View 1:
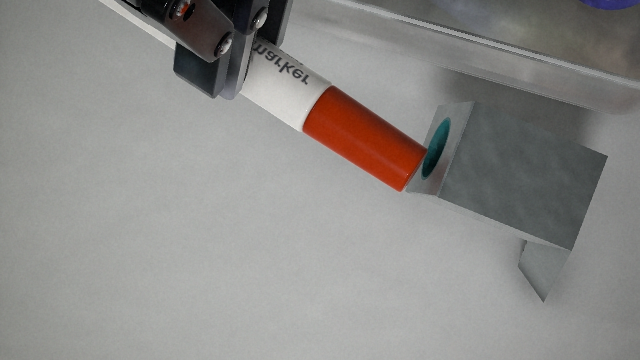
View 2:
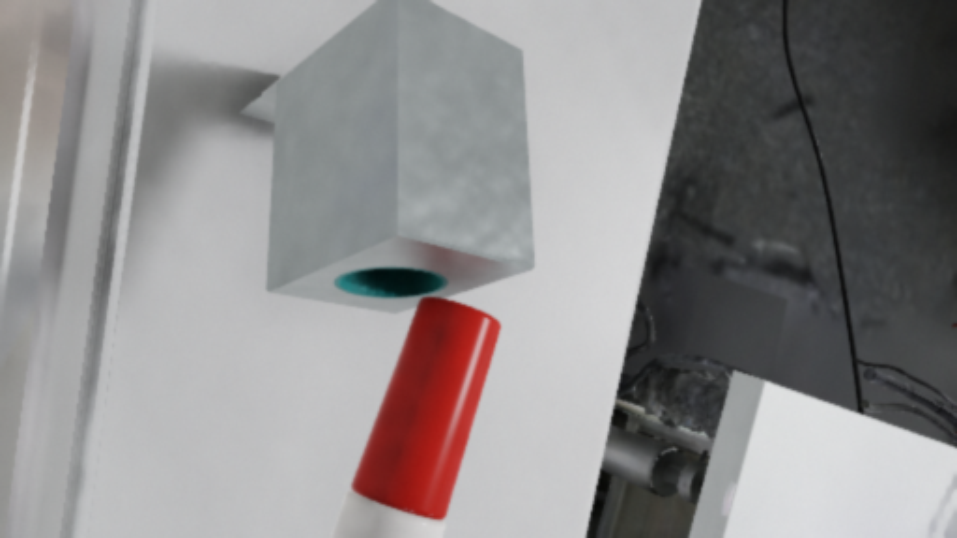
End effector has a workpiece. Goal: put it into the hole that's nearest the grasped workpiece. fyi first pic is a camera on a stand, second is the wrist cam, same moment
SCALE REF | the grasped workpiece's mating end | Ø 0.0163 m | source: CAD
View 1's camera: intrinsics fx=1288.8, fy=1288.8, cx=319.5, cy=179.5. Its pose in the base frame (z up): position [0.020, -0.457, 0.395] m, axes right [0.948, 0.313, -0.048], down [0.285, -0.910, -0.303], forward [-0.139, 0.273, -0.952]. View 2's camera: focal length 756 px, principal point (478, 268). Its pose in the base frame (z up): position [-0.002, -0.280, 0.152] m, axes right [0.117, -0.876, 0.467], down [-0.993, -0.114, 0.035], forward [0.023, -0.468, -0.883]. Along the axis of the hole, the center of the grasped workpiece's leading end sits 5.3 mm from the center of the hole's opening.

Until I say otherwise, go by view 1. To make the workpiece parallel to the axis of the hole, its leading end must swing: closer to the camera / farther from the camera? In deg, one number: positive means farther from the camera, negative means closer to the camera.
+17
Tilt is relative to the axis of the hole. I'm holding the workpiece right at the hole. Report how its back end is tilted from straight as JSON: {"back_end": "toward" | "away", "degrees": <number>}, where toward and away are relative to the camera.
{"back_end": "away", "degrees": 17}
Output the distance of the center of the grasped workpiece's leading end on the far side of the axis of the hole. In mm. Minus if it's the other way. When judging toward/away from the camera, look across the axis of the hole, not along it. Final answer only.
-8.9
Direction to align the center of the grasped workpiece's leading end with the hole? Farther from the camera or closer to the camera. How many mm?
8.9 mm farther
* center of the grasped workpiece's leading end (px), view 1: (414, 171)
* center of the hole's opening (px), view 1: (435, 148)
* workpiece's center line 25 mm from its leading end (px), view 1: (344, 125)
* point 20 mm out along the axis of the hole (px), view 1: (375, 124)
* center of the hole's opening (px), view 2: (391, 283)
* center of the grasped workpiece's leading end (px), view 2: (461, 310)
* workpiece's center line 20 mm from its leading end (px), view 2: (425, 418)
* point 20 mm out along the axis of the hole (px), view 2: (391, 394)
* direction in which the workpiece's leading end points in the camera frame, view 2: [0.30, -0.92, 0.23]
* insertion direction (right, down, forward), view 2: [-0.03, -0.96, 0.29]
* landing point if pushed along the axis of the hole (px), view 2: (460, 282)
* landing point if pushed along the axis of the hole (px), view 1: (431, 178)
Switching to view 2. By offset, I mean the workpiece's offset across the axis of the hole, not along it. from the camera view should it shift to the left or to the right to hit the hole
to the left
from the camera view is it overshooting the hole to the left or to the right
to the right
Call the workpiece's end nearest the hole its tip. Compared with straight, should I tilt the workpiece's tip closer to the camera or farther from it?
Farther from the camera.
